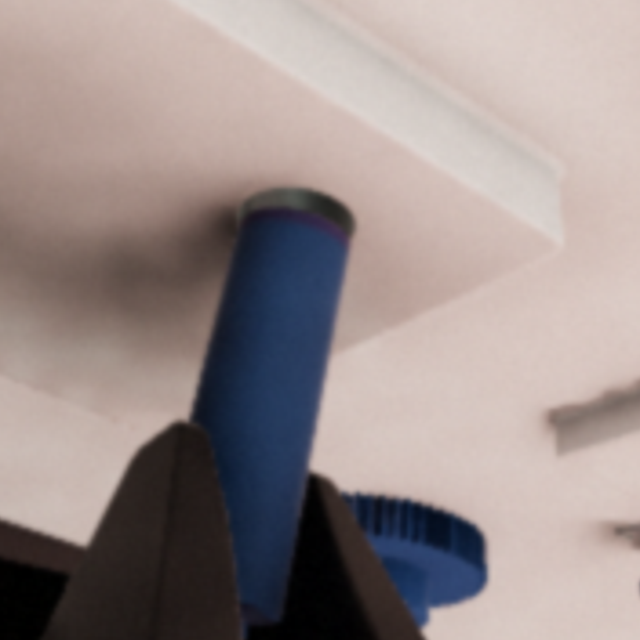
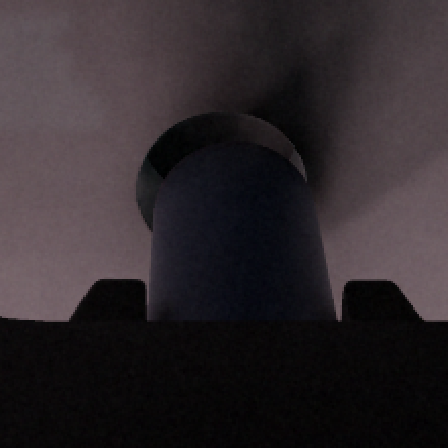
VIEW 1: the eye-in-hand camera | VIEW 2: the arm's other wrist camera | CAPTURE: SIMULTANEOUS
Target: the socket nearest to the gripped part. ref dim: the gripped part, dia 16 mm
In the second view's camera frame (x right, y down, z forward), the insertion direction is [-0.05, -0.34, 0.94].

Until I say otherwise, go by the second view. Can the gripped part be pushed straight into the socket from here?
No. Tilt the gripped part's rear end 10° farther from the camera, pivoting on its leading end. Move the gripped part 1.0 mm left and 1.6 mm closer to the camera. Then slide it straight in.
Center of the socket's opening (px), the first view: (296, 222)
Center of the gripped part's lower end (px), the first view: (295, 232)
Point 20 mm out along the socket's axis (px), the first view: (281, 348)
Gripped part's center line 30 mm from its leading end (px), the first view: (248, 445)
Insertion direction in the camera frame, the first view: [0.09, -0.75, 0.66]
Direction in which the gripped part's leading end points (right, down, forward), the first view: [0.19, -0.82, 0.54]
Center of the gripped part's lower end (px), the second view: (234, 217)
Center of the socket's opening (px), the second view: (222, 189)
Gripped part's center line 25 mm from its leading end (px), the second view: (240, 313)
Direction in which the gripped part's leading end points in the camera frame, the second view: [-0.05, -0.18, 0.98]
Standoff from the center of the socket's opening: 3.0 mm
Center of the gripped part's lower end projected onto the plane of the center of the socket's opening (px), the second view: (233, 203)
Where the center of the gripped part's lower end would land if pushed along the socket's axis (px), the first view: (297, 215)

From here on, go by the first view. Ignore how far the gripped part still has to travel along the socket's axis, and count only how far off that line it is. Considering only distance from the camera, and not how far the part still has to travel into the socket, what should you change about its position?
Move it farther from the camera

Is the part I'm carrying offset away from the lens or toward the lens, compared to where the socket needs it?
It's offset toward the lens.

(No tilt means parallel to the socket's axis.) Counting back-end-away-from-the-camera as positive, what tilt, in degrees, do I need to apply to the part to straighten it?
-8 degrees

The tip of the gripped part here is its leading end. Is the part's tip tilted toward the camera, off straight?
Yes.

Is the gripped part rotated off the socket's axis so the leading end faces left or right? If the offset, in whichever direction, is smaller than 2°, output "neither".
Right
